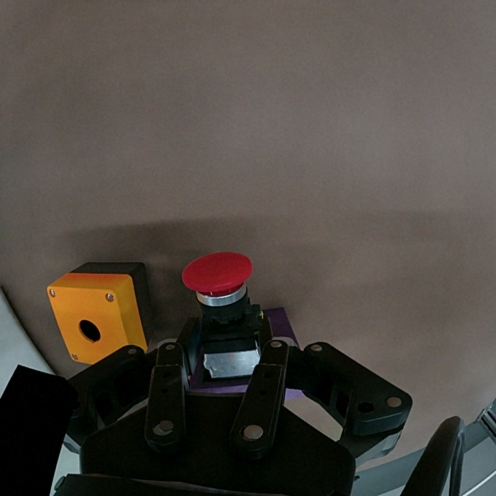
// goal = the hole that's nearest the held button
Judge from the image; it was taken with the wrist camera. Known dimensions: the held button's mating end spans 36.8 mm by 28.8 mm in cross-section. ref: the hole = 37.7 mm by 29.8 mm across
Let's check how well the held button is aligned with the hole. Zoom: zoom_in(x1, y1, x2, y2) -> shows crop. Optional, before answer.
zoom_in(160, 210, 380, 430)
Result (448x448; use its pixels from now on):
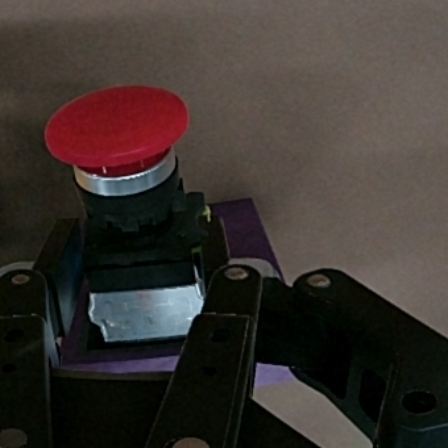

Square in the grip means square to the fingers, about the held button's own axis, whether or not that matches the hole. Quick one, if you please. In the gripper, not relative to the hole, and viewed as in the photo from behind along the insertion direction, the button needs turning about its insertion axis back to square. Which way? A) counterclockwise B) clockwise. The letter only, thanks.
B

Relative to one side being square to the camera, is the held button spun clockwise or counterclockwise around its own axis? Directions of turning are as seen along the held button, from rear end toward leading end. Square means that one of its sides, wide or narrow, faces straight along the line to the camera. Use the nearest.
clockwise

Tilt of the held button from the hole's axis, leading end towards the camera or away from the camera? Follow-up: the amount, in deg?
away, 5.8°

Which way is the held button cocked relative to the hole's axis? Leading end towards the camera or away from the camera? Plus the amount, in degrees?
away, 5.8°

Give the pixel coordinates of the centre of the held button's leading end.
(154, 311)

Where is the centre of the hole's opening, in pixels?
(142, 316)

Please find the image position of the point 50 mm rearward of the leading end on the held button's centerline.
(131, 197)

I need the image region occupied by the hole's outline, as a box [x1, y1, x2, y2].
[86, 284, 200, 350]

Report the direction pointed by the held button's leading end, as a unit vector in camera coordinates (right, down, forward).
[0.11, 0.92, 0.37]

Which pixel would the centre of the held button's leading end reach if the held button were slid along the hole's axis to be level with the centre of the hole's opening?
(155, 315)

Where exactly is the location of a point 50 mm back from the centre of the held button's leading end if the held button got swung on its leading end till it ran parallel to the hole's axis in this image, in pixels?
(131, 188)

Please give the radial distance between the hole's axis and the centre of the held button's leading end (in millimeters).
4.5 mm
